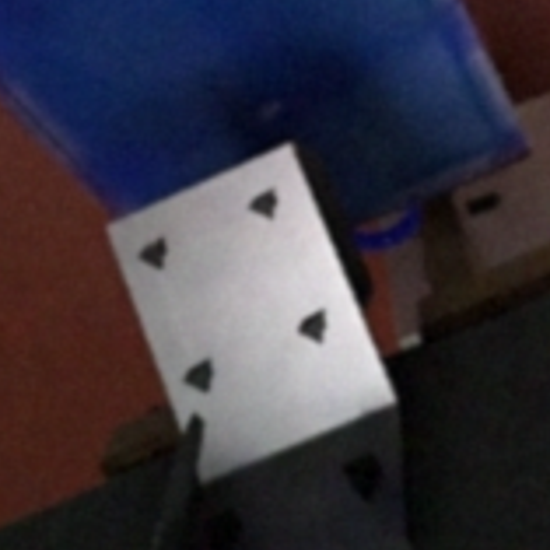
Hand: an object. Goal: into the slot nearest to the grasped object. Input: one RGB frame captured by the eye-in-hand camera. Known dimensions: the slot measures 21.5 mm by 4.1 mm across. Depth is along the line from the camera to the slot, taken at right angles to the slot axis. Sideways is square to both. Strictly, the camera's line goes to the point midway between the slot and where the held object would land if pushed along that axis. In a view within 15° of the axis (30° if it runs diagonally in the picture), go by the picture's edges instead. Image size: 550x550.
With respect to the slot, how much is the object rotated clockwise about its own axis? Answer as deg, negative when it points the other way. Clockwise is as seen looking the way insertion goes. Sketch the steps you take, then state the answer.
Across its leading end, its midline runs from (371, 251) to (415, 233)
Matched to the slot, that would run from (371, 250) to (416, 234)
So it's rolled about 1° counterclockwise
Final answer: -1
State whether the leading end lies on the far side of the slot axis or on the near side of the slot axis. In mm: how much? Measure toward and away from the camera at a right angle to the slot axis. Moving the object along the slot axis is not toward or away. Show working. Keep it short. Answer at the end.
Leading end at (393, 242), slot at (452, 215)
Gap along the axis ≈ 17.2 mm
Pushed straight in, it lands at (420, 282)
Its miss has a component of 35.7 px to the near side
Scale that way ≈ 3.64 px/mm
Offset = 35.7 / 3.64 = 9.8 mm
Final answer: near side, 9.8 mm
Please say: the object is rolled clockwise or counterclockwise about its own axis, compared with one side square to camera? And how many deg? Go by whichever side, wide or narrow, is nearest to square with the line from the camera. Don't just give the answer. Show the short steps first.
Across its leading end, its midline runs from (371, 251) to (415, 233)
Square to the camera, that would run from (373, 257) to (413, 227)
So it's rolled about 19° clockwise
Final answer: clockwise, 19°
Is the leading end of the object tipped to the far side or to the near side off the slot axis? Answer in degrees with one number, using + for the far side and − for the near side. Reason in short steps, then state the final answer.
If it were straight, the object would be seen about 38° from end-on
It's seen about 39° from end-on
Its back end leans 39 - 38 = 1° to the far side, so its leading end points to the near side
Final answer: -1
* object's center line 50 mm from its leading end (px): (296, 97)
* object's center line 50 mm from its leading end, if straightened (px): (298, 102)
